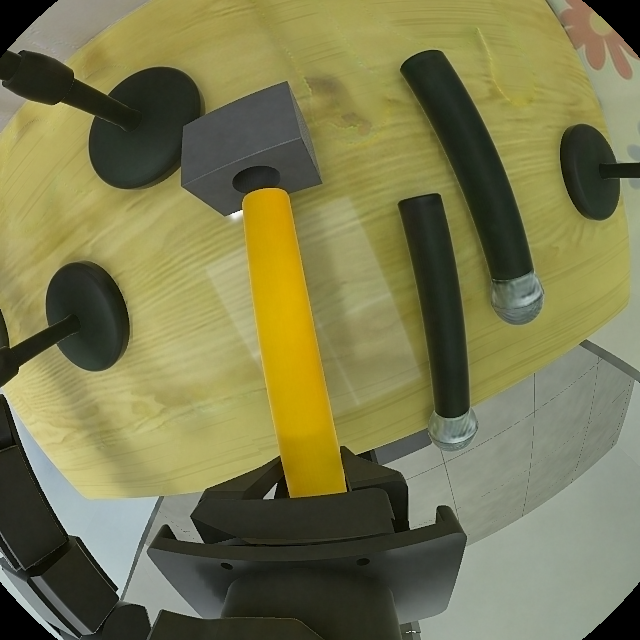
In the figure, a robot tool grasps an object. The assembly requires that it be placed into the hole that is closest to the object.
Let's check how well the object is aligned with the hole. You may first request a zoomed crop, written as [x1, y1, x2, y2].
[110, 140, 400, 430]
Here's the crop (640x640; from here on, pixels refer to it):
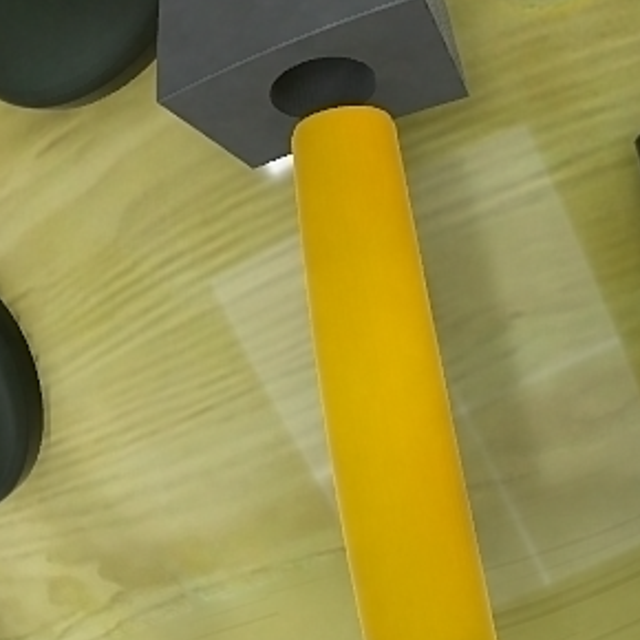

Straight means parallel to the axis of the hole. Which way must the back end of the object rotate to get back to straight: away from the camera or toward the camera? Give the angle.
Toward the camera, 9°

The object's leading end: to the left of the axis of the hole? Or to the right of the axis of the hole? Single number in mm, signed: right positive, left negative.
3.2

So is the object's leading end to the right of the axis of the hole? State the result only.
yes

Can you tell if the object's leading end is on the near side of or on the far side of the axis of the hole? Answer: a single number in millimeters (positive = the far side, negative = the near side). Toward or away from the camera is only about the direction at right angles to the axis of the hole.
-5.5

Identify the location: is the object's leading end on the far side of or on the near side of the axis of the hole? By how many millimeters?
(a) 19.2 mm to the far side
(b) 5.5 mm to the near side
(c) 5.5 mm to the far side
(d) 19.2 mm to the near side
b
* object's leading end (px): [341, 123]
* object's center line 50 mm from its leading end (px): [372, 329]
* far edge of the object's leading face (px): [344, 141]
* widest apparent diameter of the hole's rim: 109 px
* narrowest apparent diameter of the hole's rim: 60 px
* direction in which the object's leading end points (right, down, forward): [-0.17, -0.98, -0.06]
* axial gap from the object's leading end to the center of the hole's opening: 14.7 mm
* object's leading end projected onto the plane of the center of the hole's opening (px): [334, 75]
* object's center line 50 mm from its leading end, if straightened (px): [374, 324]
